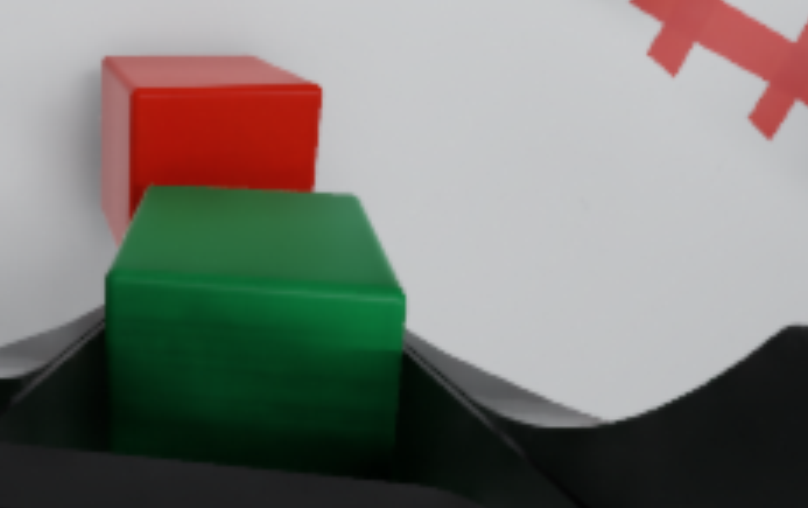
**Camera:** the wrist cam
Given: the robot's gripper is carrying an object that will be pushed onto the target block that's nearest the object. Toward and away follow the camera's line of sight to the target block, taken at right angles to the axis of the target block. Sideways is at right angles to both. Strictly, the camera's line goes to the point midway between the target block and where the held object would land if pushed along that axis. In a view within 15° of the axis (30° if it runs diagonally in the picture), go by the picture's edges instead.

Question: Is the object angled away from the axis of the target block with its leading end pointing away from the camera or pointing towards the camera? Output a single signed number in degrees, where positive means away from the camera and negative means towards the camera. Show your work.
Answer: Leading end at (247,283)
30 mm back along its center line: (247,351)
If it were straight, that would be at (299,356)
The difference has a component of 30.0 px towards the camera
At about 4.07 px/mm, that's 30.0 / 4.07 = 7.4 mm
Its back end leans asin(7.4 / 30) = 14° that way, so its leading end points away from the camera
Answer: 14
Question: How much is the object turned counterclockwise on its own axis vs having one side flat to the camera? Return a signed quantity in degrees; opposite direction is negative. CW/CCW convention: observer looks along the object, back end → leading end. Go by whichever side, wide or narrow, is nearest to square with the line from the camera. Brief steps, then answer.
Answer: Across its leading end, its midline runs from (146,276) to (351,290)
Square to the camera, that would run from (146,280) to (352,287)
So it's rolled about 2° clockwise
Answer: -2
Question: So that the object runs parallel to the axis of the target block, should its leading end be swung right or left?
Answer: Left
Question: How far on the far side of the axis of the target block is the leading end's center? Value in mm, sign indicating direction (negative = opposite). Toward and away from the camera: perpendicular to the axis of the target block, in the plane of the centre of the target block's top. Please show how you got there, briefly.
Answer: Leading end at (247,283), target block at (227,184)
Gap along the axis ≈ 11.5 mm
Pushed straight on, it lands at (231,262)
Its miss has a component of 63.0 px away from the camera
Scale that way ≈ 3.44 px/mm
Offset = 63.0 / 3.44 = 18.3 mm
Answer: 18.3
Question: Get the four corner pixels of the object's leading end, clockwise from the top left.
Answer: (147,181), (359,192), (344,382), (146,365)
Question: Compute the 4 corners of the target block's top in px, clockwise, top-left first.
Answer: (132,91), (325,86), (309,266), (129,282)
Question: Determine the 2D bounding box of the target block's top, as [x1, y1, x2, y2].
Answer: [129, 86, 325, 282]
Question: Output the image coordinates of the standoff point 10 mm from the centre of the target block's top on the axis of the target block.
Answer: (240,199)
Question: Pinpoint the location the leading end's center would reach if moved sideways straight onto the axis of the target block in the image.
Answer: (242,201)
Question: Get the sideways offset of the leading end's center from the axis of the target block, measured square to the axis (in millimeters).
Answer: 21.6 mm
